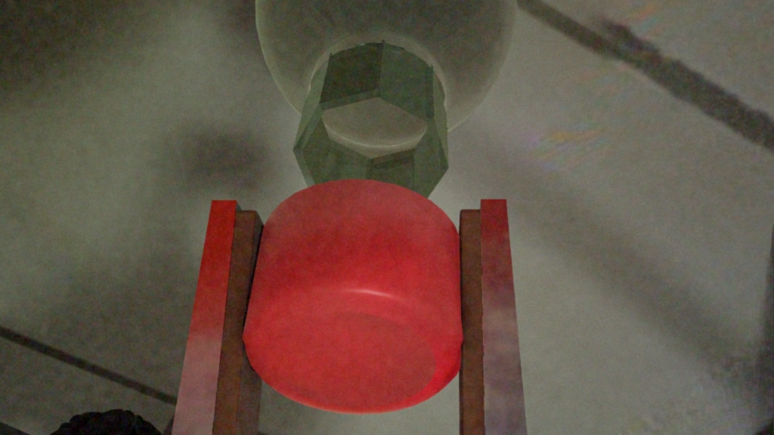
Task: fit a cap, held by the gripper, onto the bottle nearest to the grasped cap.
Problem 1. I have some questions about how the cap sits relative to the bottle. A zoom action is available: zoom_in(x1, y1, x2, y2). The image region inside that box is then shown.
zoom_in(150, 45, 540, 435)
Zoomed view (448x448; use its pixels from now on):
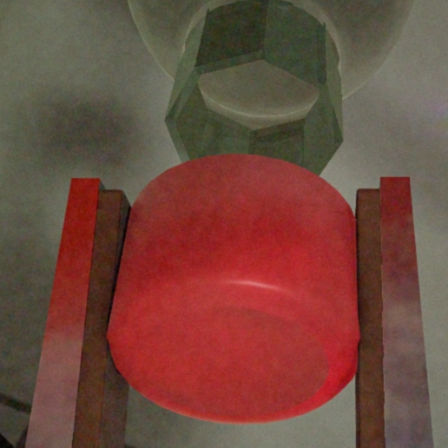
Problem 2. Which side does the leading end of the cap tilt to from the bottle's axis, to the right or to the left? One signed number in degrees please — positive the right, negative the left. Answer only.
-1
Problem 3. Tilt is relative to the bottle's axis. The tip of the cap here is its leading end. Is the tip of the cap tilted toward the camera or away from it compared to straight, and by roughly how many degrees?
Toward the camera, 12°
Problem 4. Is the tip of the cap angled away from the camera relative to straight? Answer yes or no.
no
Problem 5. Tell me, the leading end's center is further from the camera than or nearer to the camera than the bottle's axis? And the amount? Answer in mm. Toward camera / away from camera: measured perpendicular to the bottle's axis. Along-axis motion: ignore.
7.4 mm further
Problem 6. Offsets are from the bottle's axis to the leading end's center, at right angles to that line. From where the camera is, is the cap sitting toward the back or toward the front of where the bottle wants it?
back
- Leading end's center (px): (244, 226)
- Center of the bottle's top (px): (253, 130)
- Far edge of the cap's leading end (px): (236, 294)
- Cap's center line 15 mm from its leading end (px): (237, 313)
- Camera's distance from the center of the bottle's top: 14.3 cm
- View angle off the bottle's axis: 31°
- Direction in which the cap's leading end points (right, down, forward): [0.04, -0.72, 0.69]
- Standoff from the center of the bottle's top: 13.5 mm
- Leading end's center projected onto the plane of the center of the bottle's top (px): (249, 173)
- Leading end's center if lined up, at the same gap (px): (248, 181)
